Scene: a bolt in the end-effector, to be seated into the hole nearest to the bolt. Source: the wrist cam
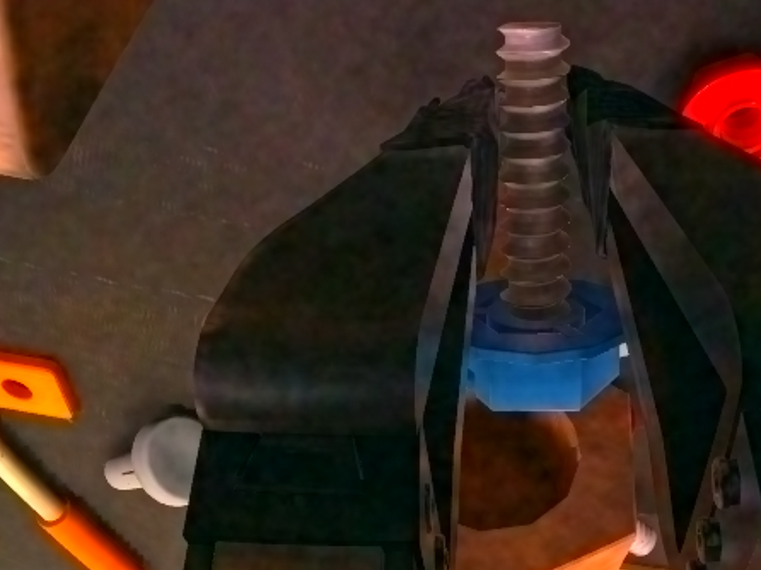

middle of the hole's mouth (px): (485, 447)
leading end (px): (536, 379)
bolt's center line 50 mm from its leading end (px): (533, 88)
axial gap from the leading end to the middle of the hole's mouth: 21.0 mm
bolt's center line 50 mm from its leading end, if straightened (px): (590, 157)
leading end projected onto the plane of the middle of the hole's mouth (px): (519, 444)
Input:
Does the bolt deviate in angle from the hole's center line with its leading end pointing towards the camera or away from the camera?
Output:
towards
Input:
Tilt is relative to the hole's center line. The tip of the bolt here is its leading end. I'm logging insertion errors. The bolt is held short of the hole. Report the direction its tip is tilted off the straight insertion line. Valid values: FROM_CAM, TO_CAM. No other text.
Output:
TO_CAM
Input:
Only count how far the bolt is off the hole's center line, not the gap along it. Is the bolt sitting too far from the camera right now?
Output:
Yes
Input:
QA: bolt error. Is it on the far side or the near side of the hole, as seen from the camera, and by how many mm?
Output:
Far side, 2.4 mm
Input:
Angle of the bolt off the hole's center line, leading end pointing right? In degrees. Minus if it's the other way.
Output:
+12
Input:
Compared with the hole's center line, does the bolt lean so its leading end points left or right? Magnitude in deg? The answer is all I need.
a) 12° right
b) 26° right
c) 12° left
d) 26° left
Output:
a
